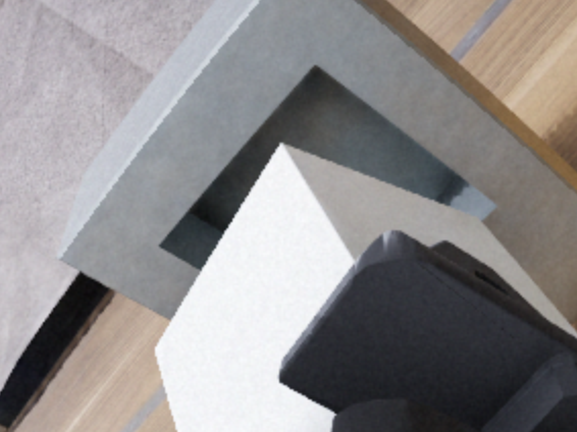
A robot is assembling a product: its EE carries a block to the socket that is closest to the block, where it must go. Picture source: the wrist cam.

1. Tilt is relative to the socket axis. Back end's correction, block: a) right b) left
b

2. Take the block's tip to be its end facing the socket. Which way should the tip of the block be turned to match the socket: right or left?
Right

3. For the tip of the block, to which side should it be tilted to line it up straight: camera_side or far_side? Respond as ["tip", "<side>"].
["tip", "far_side"]

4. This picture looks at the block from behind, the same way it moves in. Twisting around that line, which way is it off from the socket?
Counterclockwise.
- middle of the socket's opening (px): (330, 226)
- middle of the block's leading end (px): (321, 283)
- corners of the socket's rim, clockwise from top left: (315, 64), (497, 205), (343, 347), (158, 246)
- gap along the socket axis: 23.6 mm
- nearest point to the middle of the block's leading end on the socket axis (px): (342, 280)
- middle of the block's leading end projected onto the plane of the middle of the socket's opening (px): (312, 228)
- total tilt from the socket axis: 15°
